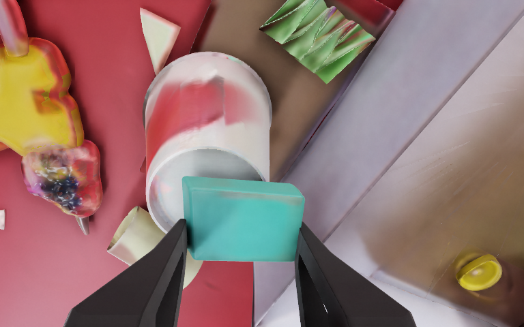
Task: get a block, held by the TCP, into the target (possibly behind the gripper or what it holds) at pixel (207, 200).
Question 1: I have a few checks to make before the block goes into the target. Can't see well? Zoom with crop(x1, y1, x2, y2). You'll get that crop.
crop(150, 47, 430, 327)
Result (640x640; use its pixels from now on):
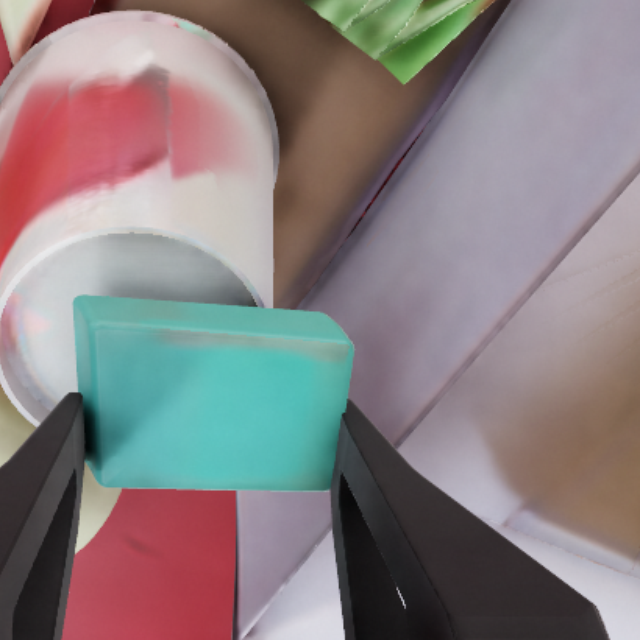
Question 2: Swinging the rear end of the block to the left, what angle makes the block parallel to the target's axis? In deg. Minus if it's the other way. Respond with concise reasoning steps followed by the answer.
Leading end at (202, 383)
10 mm back along its center line: (202, 419)
If it were straight, that would be at (201, 417)
The difference has a component of 0.7 px to the right
At about 5.58 px/mm, that's 0.7 / 5.58 = 0.1 mm
Its rear end leans asin(0.1 / 10) = 1° that way, so its leading end points to the left
So: 1
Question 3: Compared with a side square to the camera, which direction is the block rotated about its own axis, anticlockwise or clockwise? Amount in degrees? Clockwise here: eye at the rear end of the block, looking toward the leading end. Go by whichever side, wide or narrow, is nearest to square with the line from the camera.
2° clockwise
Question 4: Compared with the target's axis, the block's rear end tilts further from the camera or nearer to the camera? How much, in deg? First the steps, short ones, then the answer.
Leading end at (202, 383)
10 mm back along its center line: (202, 419)
If it were straight, that would be at (201, 417)
The difference has a component of 1.9 px further from the camera
At about 4.34 px/mm, that's 1.9 / 4.34 = 0.4 mm
Its rear end leans asin(0.4 / 10) = 2° that way, so its leading end points nearer to the camera
So: 2° further
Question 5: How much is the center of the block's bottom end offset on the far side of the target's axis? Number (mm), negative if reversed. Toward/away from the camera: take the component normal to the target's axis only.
3.9
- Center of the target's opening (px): (131, 350)
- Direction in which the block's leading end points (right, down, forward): [-0.05, -0.55, 0.83]
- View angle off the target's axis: 36°
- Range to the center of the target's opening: 18.5 cm
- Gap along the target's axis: 3.8 mm
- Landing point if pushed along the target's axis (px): (202, 371)
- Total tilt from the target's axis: 3°
